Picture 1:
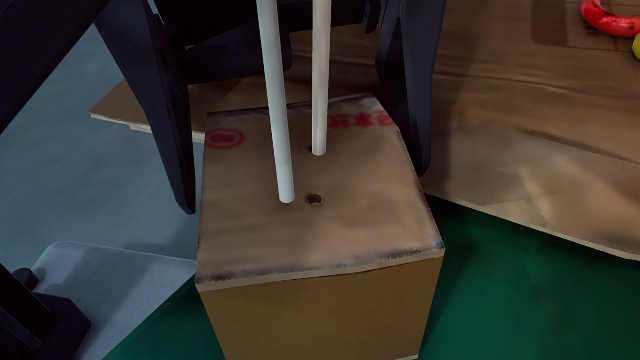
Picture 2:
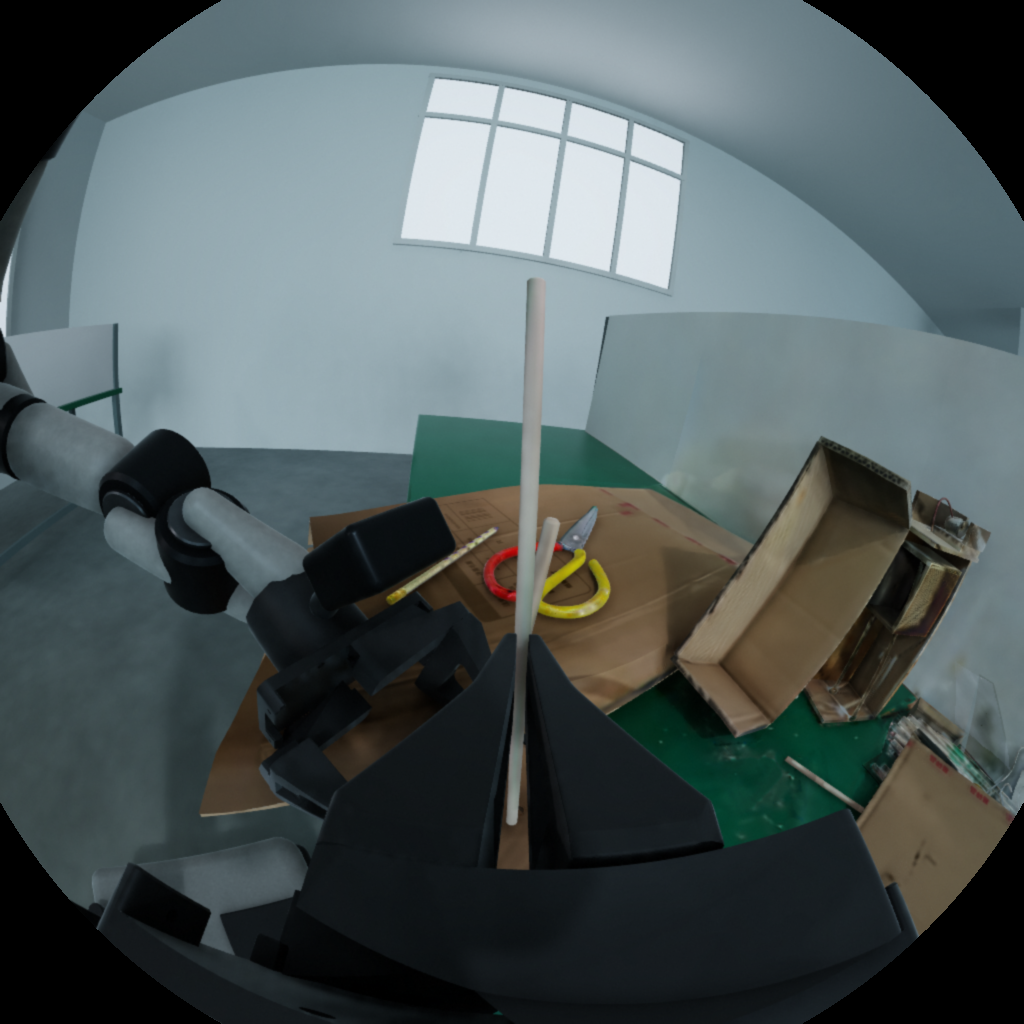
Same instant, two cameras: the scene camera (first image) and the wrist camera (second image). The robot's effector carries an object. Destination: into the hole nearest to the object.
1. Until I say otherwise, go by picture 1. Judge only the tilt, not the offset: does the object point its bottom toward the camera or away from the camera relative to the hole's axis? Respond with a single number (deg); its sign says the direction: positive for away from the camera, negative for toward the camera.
-8.7

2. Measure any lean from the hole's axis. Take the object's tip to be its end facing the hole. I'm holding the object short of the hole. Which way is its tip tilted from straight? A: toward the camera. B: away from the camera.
A

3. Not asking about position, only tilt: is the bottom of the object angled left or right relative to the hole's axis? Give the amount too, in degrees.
Left, 2.2°

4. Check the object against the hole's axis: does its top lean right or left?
Right

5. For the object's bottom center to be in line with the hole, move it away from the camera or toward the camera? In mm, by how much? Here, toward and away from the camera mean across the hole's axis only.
Away, 1.2 mm

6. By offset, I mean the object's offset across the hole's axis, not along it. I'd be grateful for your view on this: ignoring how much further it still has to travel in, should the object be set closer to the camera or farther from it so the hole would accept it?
farther

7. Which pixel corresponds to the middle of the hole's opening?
(314, 199)

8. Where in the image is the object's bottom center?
(287, 199)

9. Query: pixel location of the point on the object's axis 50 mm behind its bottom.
(270, 42)

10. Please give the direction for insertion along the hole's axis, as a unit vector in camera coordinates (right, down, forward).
[0.06, 0.68, 0.73]

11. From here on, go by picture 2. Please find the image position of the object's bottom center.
(511, 821)

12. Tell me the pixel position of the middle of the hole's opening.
(518, 810)

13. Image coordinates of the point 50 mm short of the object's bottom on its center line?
(515, 754)

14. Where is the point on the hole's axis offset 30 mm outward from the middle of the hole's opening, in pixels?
(530, 780)

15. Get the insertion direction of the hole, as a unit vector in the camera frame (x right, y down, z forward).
[-0.14, 0.91, 0.39]

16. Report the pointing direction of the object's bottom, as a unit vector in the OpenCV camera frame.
[-0.03, 0.96, 0.28]

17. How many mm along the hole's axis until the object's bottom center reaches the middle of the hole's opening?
3.1 mm

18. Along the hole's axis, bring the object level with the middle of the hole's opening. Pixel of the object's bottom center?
(510, 824)

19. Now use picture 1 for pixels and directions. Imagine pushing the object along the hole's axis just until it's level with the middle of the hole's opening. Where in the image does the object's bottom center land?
(288, 205)
